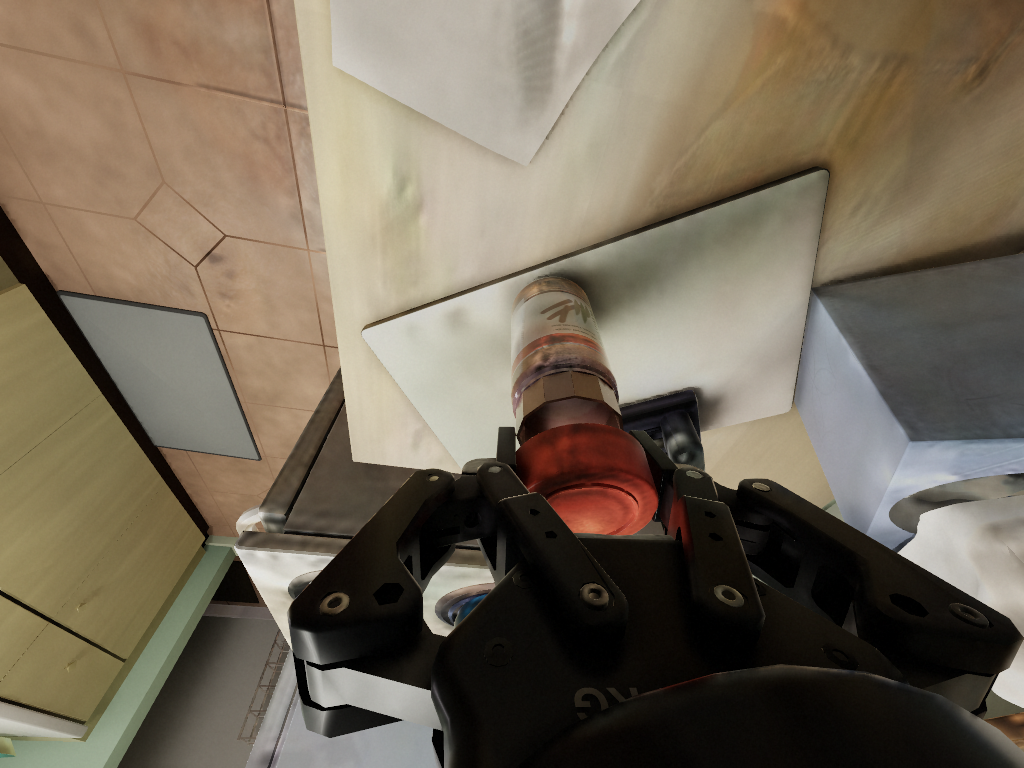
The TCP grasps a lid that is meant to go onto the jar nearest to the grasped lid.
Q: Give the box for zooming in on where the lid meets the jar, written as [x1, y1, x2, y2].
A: [480, 330, 690, 540]
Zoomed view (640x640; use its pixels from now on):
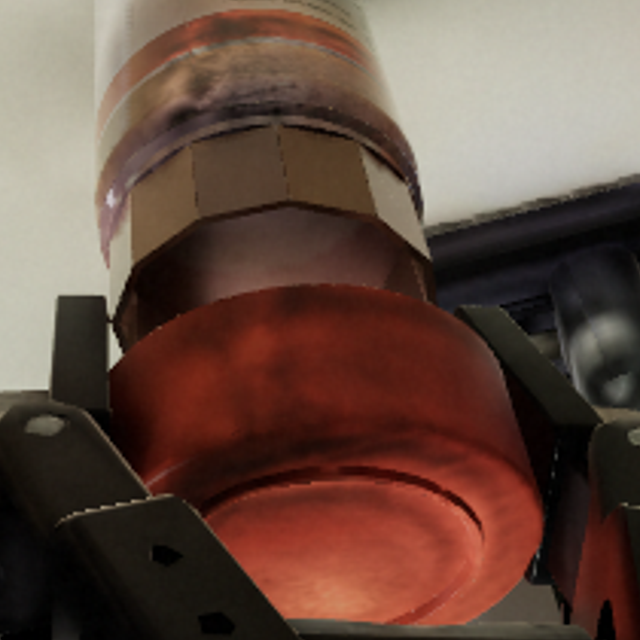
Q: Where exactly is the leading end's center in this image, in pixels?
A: [293, 426]
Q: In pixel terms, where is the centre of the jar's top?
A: [274, 321]
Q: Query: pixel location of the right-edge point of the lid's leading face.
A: [505, 397]
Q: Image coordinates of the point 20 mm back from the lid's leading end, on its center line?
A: [318, 563]
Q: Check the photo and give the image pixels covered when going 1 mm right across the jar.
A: 6.8
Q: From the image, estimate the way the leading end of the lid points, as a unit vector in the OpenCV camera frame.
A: [-0.01, -0.64, 0.77]
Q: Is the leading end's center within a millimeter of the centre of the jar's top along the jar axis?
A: no
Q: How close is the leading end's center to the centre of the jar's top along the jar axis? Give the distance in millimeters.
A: 21 mm
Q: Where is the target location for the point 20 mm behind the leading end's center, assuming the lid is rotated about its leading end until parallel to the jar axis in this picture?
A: [316, 563]
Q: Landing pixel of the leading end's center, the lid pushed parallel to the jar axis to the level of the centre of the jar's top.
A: [275, 310]
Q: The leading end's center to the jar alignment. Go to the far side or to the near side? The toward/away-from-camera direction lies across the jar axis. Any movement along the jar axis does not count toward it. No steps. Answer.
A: far side
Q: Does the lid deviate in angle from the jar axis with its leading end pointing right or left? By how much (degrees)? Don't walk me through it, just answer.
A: left, 1°
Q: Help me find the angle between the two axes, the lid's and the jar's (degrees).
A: 1°
